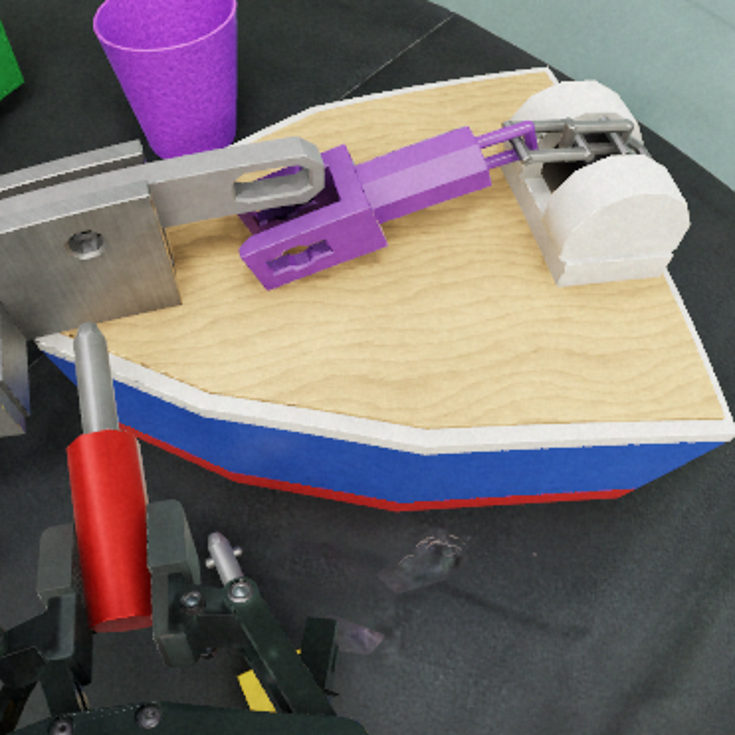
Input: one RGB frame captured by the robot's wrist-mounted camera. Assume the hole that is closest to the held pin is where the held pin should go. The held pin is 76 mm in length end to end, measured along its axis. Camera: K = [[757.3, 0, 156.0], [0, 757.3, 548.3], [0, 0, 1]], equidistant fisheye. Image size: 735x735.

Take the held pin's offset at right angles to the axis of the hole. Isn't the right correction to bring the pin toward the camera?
Yes
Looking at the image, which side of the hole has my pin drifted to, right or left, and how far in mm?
Left, 1.6 mm
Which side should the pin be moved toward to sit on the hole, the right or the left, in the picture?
right
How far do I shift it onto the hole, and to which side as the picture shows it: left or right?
1.6 mm to the right
